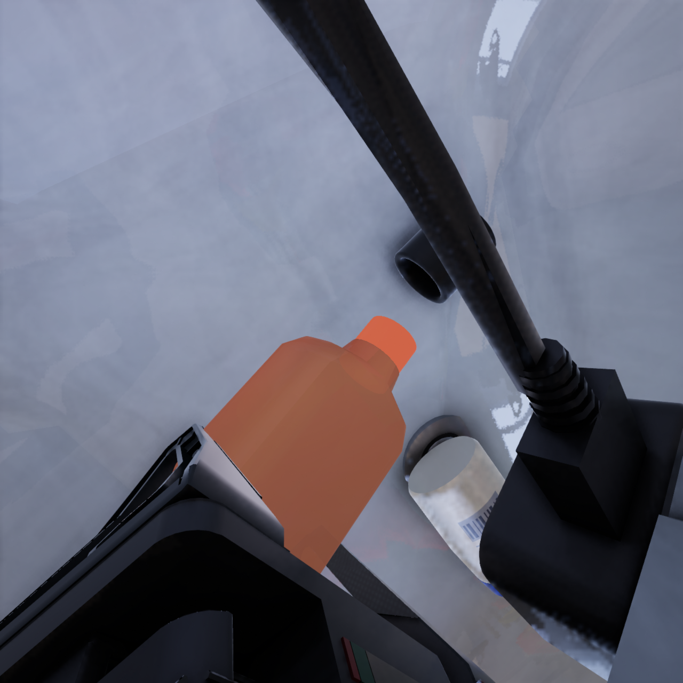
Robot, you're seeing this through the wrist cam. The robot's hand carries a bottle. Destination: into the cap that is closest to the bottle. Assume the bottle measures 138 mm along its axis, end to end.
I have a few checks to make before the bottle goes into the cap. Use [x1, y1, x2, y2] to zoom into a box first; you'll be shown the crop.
[240, 170, 540, 470]
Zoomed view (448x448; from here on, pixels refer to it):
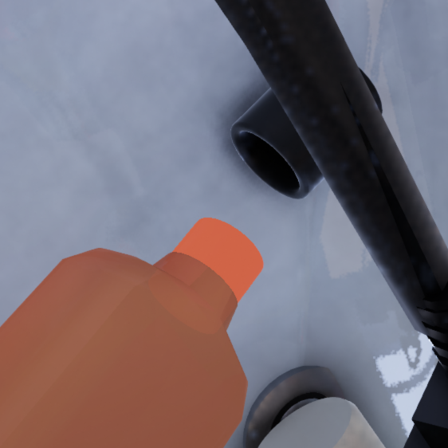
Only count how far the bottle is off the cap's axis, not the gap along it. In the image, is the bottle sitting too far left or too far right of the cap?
Right
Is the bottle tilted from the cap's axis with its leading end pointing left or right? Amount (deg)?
Left, 6°
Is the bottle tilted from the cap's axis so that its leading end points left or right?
Left
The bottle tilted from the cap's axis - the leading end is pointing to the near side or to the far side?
Far side
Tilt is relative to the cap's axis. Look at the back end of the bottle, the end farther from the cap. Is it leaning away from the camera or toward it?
Toward it
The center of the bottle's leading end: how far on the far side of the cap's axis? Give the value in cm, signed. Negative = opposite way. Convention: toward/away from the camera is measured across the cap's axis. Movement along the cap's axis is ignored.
-0.59
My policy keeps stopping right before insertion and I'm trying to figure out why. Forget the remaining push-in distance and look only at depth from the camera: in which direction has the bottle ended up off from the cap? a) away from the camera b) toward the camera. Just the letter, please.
b
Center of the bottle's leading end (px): (228, 246)
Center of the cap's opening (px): (266, 163)
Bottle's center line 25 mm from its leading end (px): (177, 312)
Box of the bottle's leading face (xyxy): [195, 217, 263, 273]
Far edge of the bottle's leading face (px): (217, 258)
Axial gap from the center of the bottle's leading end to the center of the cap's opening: 2.71 cm
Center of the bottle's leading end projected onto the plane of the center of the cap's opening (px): (294, 180)
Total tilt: 17°
